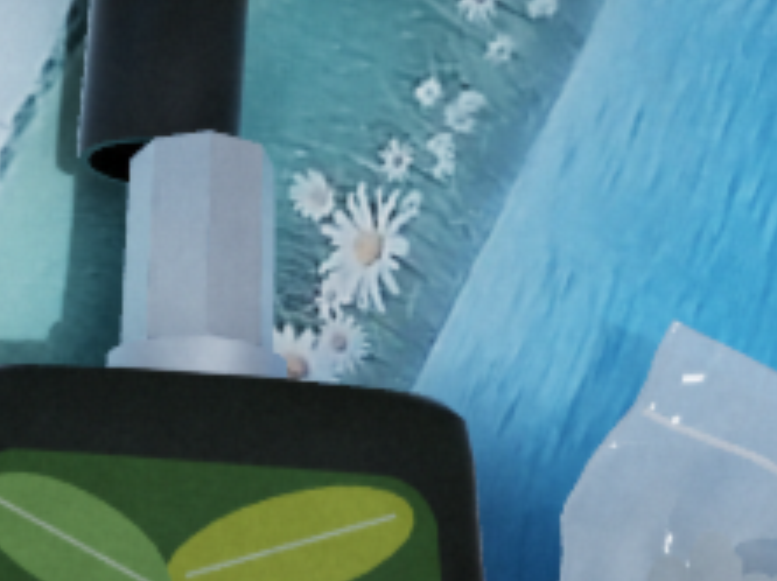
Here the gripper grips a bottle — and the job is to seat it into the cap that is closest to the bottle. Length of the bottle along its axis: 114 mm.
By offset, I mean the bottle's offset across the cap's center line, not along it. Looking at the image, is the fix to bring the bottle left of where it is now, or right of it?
The fix is to bring it left.
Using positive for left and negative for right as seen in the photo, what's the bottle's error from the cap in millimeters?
-6 mm
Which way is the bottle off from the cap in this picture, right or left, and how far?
Right, 6 mm
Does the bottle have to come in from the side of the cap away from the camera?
No
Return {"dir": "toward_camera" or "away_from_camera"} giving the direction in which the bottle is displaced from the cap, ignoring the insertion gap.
{"dir": "toward_camera"}
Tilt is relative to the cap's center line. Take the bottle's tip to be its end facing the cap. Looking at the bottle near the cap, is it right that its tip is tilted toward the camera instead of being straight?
No
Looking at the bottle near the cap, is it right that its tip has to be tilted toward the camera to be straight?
Yes
